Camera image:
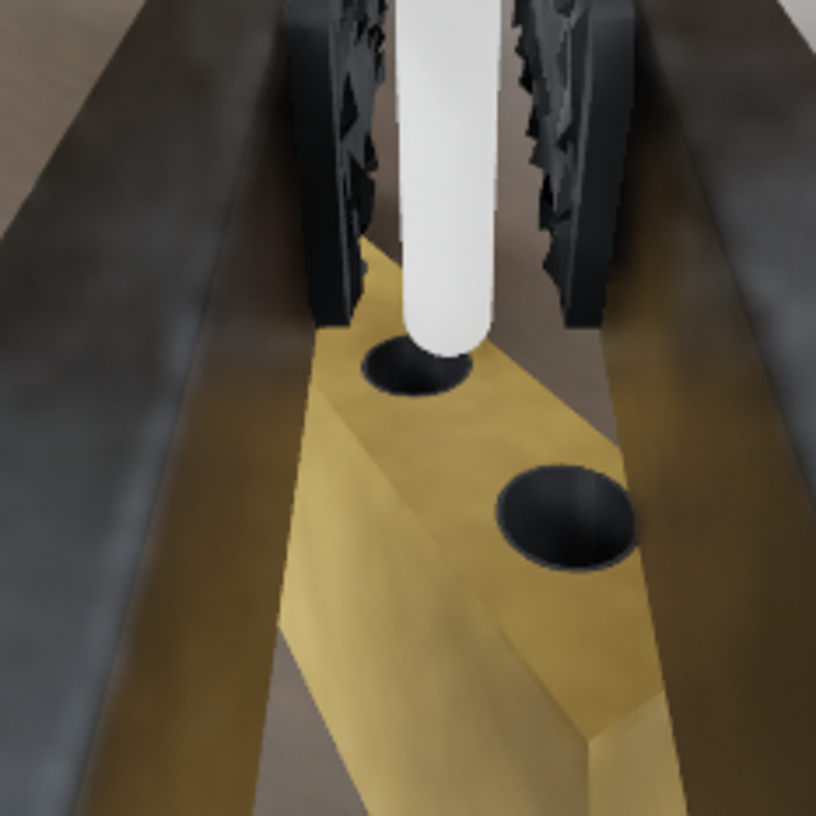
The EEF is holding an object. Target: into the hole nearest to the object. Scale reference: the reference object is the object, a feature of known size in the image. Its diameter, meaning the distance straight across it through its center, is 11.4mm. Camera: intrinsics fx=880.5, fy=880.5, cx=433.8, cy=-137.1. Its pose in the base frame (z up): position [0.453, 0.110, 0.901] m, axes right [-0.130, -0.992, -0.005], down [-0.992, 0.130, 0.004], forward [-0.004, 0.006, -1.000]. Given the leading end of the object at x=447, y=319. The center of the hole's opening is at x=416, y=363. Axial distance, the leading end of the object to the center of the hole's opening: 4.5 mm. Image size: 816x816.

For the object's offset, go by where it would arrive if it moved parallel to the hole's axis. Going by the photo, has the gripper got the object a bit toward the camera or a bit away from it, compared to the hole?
A bit away from the camera, 2 mm.
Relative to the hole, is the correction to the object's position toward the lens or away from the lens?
Toward the lens
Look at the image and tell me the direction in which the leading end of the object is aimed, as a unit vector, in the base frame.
[-0.90, 0.11, -0.43]
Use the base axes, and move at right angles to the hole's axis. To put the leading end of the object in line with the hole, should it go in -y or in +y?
+y
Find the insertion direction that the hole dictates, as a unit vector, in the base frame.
[-0.99, 0.11, 0.00]
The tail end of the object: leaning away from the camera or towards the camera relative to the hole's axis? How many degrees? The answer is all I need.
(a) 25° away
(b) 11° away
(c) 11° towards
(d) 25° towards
d
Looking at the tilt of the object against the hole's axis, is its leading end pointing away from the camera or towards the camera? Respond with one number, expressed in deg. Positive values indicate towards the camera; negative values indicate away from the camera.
-25
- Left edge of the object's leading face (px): x=404, y=320
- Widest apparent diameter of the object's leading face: 86 px
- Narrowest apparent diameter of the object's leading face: 77 px
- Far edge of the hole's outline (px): x=417, y=335
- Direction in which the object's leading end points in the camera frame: [0.01, 0.90, 0.43]
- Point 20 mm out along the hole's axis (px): x=414, y=209
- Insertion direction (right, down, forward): [0.02, 1.00, 0.00]
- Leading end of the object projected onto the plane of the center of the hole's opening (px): x=448, y=353
